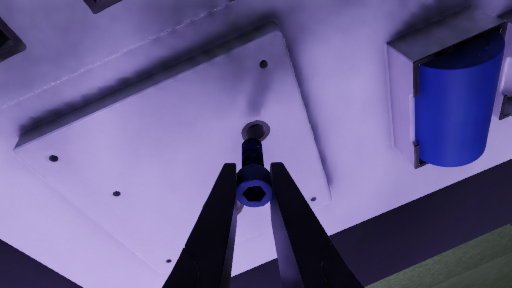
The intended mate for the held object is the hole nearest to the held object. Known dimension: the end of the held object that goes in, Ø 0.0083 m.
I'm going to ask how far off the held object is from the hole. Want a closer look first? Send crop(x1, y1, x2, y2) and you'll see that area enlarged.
crop(170, 100, 310, 240)
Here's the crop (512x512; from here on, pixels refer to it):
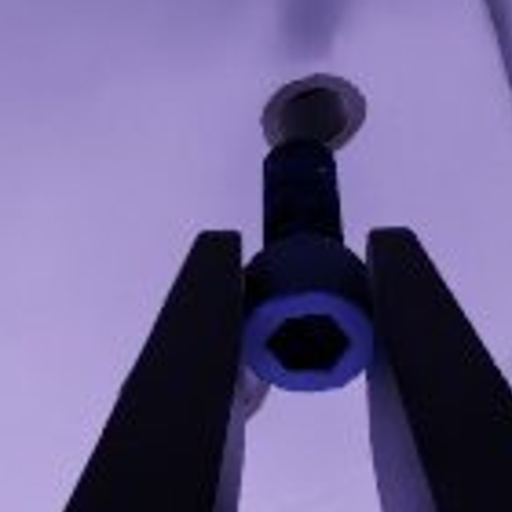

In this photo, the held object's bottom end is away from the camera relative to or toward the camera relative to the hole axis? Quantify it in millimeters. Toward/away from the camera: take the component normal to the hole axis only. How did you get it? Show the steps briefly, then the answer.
Leading end at (299, 166), hole at (313, 118)
Gap along the axis ≈ 13.6 mm
Pushed straight in, it lands at (273, 96)
Its miss has a component of 34.9 px toward the camera
Scale that way ≈ 6.6 px/mm
Offset = 34.9 / 6.6 = 5.3 mm
So: Toward, 5.3 mm

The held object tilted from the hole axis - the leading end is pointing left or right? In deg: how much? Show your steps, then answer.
Leading end at (299, 166)
20 mm back along its center line: (300, 284)
If it were straight, that would be at (345, 293)
The difference has a component of 38.1 px left
At about 10.42 px/mm, that's 38.1 / 10.42 = 3.7 mm
Its rear end leans asin(3.7 / 20) = 11° that way, so its leading end points right
So: Right, 11°

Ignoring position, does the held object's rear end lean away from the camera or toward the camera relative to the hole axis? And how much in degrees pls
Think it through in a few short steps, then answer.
Leading end at (299, 166)
20 mm back along its center line: (300, 284)
If it were straight, that would be at (345, 293)
The difference has a component of 20.4 px toward the camera
At about 7.19 px/mm, that's 20.4 / 7.19 = 2.8 mm
Its rear end leans asin(2.8 / 20) = 8° that way, so its leading end points away from the camera
So: Toward, 8°

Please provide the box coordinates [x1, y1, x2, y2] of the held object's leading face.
[262, 135, 336, 196]

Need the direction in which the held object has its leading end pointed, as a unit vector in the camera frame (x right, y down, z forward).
[-0.02, -0.56, 0.83]

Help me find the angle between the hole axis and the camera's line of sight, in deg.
39°
